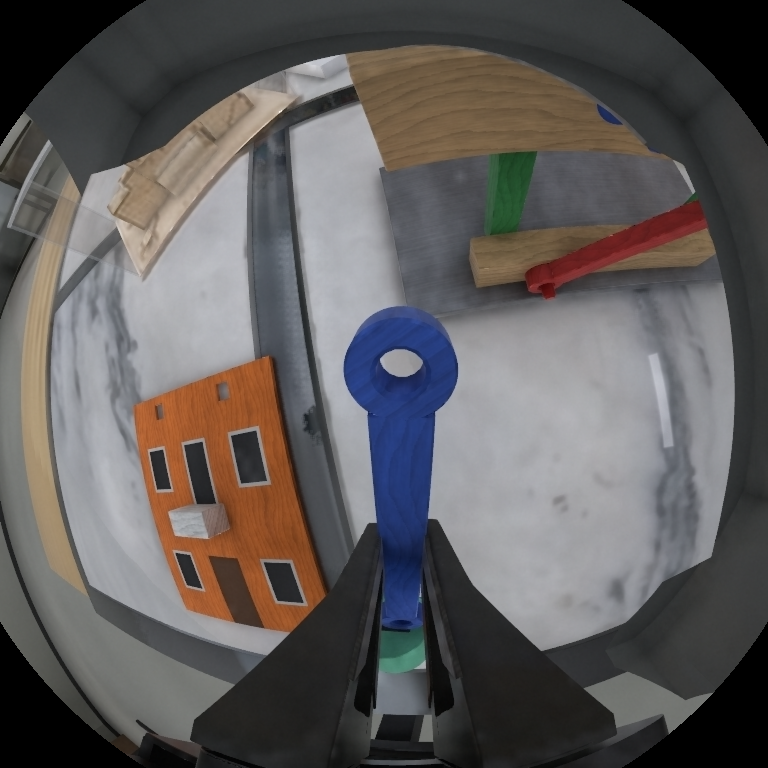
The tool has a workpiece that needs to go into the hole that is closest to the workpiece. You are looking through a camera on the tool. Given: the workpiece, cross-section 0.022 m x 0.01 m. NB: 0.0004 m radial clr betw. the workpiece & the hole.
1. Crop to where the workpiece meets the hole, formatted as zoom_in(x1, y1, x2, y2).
zoom_in(320, 550, 470, 700)
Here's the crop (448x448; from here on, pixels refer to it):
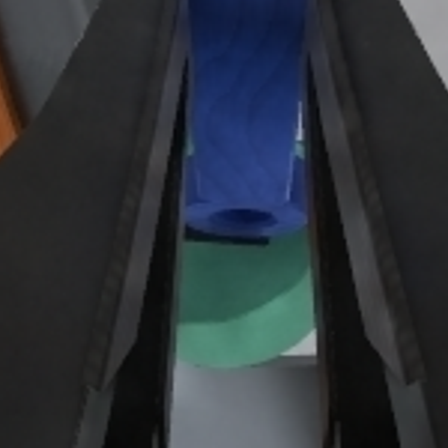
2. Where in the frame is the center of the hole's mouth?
(201, 213)
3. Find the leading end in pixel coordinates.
(244, 213)
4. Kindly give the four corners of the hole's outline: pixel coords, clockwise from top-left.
(145, 182), (268, 191), (261, 242), (134, 232)
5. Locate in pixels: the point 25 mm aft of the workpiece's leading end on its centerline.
(245, 164)
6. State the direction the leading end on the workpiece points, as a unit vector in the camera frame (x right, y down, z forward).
[0.04, 0.89, 0.46]
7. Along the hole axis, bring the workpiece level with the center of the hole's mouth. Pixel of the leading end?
(246, 219)
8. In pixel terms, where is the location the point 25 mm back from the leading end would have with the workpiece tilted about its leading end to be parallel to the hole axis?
(225, 155)
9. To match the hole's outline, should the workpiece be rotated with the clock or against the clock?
with
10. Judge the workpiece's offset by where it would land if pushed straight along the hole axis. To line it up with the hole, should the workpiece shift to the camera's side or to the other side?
the other side
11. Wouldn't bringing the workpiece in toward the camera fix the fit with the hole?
No
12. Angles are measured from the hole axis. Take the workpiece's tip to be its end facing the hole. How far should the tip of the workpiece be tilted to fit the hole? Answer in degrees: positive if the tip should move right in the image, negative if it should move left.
+5.4°
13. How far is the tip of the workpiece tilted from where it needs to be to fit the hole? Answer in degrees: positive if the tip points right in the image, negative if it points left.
-5.4°
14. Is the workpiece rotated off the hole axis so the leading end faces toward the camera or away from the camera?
Away
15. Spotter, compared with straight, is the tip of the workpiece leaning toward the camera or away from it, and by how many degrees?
Away from the camera, 6.0°
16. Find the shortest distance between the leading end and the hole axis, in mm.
8.2 mm
